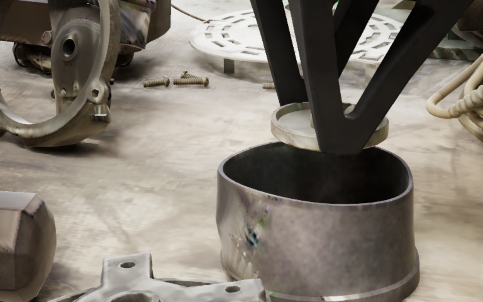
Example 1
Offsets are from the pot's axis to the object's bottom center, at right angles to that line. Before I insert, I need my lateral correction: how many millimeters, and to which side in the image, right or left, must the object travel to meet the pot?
2.6 mm, left
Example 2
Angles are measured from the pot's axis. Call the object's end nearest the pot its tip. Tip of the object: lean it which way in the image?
Left
